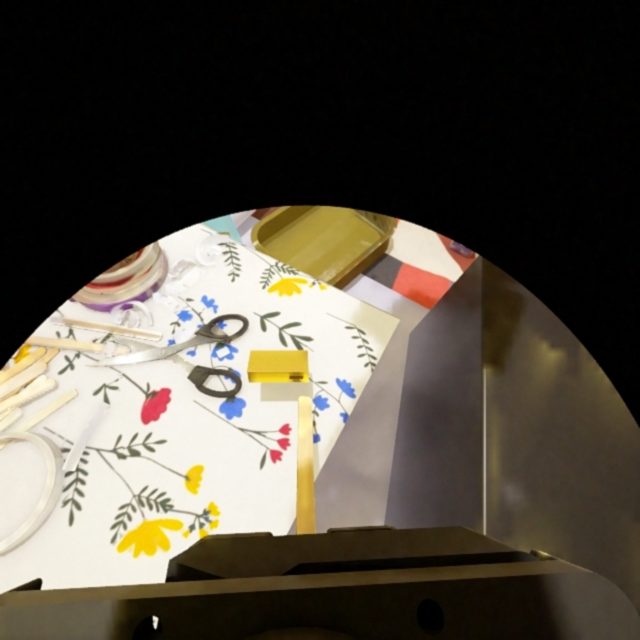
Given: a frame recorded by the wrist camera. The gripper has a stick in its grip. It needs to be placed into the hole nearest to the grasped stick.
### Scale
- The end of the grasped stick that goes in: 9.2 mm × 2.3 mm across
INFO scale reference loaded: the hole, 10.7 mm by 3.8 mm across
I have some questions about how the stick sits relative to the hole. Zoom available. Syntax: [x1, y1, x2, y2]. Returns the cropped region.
[270, 360, 370, 460]
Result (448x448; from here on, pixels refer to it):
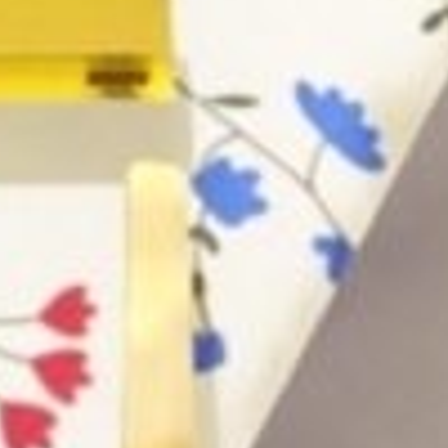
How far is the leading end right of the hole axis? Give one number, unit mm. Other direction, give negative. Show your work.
Leading end at (155, 168), hole at (118, 78)
Gap along the axis ≈ 17.8 mm
Pushed straight in, it lands at (154, 77)
Its miss has a component of 35.7 px right
Scale that way ≈ 5.92 px/mm
Offset = 35.7 / 5.92 = 6.0 mm
=> 6.0
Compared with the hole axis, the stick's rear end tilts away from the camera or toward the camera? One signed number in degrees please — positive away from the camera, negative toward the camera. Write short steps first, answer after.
Leading end at (155, 168)
30 mm back along its center line: (156, 337)
If it were straight, that would be at (159, 352)
The difference has a component of 13.2 px toward the camera
At about 3.37 px/mm, that's 13.2 / 3.37 = 3.9 mm
Its rear end leans asin(3.9 / 30) = 7° that way, so its leading end points away from the camera
=> -7
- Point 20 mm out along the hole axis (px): (117, 182)
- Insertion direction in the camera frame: [-0.06, -0.67, 0.74]
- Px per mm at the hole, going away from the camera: 3.6
